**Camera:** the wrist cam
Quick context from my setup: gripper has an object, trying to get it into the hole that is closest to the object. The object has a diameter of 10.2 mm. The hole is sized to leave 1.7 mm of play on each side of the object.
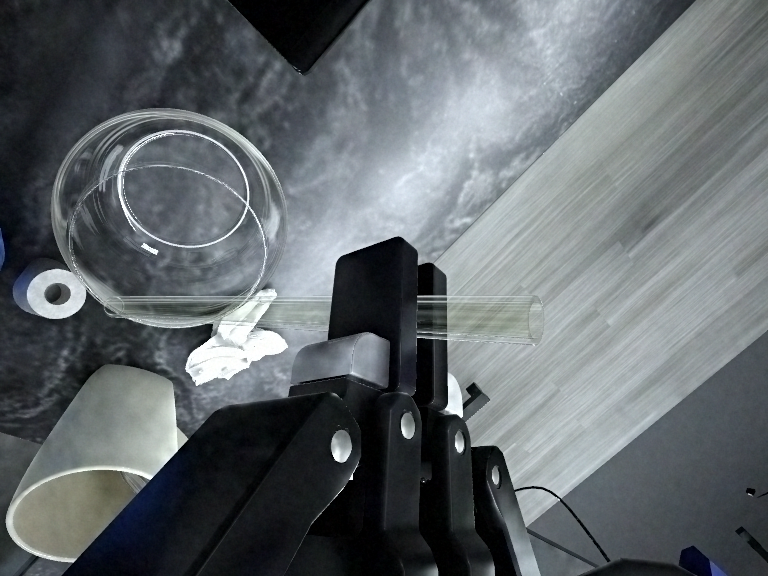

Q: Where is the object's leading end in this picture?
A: (113, 306)

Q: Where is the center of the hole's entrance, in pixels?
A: (57, 294)

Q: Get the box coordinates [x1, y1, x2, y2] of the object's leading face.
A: [102, 296, 124, 317]

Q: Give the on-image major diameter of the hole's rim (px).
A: 27 px

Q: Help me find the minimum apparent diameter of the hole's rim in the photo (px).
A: 22 px

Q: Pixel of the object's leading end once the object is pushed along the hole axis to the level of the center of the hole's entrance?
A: (58, 296)

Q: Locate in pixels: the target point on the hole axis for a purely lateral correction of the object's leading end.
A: (112, 303)

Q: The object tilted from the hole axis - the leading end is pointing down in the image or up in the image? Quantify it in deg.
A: down, 4°

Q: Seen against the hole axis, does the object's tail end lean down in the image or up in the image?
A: up

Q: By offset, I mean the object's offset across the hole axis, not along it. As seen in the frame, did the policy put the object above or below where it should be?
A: Below

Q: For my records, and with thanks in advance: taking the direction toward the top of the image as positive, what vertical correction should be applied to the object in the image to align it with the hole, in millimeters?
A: +1.4 mm
